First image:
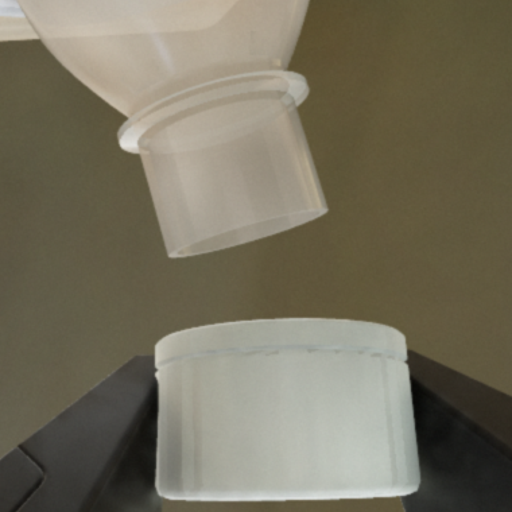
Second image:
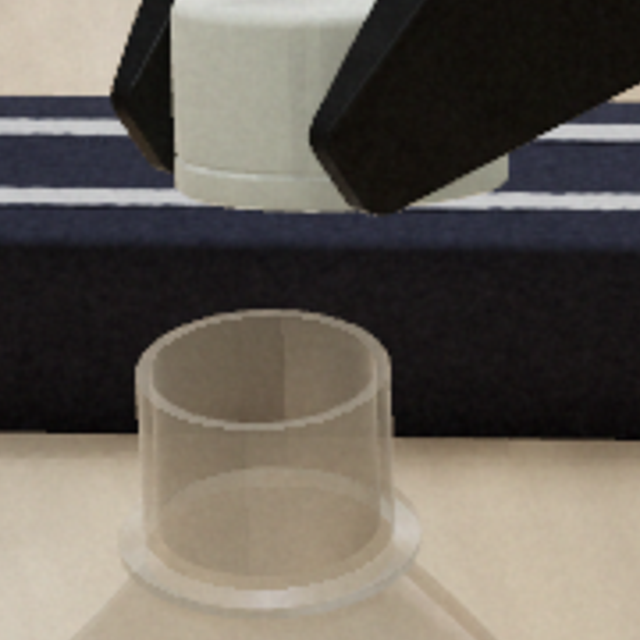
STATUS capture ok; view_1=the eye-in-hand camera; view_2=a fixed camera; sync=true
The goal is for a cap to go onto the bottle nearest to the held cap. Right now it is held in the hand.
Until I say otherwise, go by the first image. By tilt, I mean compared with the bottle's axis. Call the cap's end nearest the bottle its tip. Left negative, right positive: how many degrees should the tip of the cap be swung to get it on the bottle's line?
-13°
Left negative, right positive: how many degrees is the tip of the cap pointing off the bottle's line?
13°
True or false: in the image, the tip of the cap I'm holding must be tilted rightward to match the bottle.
False
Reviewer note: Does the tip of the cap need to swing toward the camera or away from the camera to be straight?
The tip needs to swing 12° toward the camera.
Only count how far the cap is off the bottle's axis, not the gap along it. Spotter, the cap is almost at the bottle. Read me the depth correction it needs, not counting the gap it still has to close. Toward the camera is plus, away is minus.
-11 mm
